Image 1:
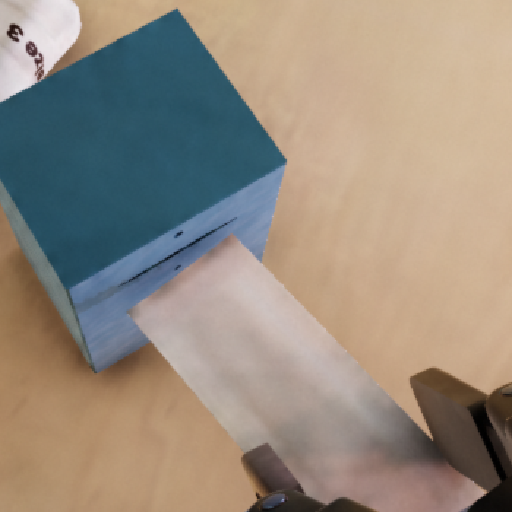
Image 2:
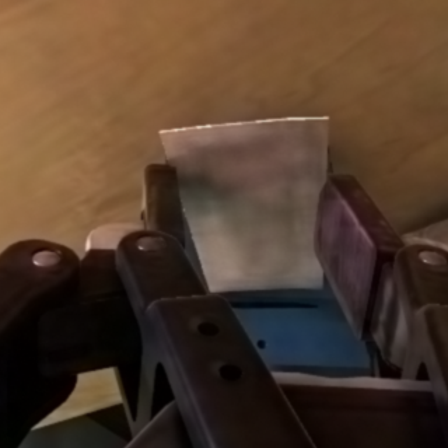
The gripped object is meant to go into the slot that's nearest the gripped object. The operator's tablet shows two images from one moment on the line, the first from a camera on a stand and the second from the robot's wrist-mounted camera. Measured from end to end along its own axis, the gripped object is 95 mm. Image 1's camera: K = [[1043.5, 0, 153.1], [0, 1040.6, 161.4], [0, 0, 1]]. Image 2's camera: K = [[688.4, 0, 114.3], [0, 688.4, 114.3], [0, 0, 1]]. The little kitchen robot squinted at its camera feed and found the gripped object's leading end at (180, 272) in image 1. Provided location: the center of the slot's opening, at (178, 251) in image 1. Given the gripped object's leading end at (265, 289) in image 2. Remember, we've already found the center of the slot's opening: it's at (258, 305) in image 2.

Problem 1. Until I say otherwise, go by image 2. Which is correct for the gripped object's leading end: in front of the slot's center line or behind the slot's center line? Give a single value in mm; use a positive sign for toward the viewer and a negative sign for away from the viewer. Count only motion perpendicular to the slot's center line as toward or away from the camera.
-3
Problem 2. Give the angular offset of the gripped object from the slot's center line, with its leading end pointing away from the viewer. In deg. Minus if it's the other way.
14
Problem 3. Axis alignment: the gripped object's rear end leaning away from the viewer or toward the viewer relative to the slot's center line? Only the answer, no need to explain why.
toward
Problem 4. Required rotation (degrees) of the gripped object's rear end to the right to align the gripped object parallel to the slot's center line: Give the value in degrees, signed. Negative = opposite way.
5
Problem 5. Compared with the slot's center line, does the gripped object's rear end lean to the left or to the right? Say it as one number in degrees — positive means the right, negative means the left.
-5
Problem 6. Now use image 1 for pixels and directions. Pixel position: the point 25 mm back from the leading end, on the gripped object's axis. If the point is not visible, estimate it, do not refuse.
(239, 338)
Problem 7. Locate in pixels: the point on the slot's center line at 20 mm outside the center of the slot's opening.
(218, 314)
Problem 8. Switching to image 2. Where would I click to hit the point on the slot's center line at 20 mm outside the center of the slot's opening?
(261, 268)
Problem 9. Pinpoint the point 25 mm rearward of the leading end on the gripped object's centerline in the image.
(260, 258)
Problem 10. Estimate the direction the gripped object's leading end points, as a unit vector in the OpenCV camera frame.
[0.23, 0.57, 0.79]
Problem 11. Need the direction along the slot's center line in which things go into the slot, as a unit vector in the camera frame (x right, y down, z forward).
[0.10, 0.75, 0.66]
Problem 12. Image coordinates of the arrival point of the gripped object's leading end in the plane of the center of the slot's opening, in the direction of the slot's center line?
(264, 297)
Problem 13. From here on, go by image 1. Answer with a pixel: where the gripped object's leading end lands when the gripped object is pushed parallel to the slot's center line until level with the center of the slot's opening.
(171, 259)
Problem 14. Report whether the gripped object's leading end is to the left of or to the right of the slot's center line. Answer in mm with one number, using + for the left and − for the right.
3
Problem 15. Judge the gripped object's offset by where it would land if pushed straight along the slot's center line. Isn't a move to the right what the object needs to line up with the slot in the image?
Yes
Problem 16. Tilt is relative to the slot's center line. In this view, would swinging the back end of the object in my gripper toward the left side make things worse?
No
